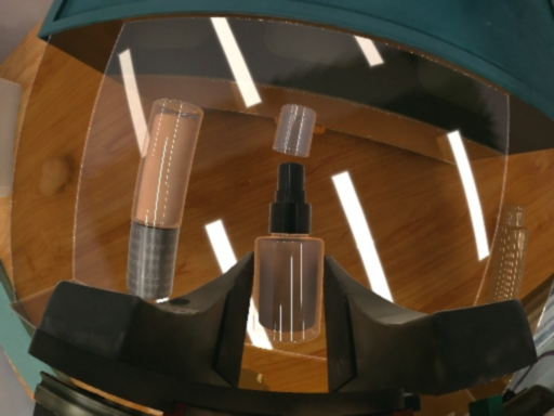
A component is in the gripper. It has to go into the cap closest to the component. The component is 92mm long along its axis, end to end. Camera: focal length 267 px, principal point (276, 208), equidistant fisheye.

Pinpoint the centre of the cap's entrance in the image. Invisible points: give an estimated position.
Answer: (290, 152)
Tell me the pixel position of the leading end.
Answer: (291, 165)
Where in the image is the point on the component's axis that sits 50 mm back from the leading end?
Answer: (289, 257)
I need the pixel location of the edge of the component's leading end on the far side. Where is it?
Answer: (290, 168)
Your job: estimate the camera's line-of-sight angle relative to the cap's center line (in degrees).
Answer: 82 deg
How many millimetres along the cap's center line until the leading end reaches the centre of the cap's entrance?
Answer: 6 mm
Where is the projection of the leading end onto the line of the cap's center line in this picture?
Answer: (288, 163)
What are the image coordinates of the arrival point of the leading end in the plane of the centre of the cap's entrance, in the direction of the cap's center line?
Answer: (293, 154)
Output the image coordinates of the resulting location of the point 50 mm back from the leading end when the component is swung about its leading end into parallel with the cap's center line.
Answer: (272, 252)
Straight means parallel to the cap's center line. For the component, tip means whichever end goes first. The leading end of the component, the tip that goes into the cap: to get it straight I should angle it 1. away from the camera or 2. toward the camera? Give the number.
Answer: 2
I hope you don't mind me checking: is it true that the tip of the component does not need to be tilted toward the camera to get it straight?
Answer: No
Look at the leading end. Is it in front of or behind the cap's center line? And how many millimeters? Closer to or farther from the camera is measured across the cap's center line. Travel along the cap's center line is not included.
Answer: Hard to tell from this view: probably between 3 mm in front and 14 mm behind. A closer look or another angle would help.
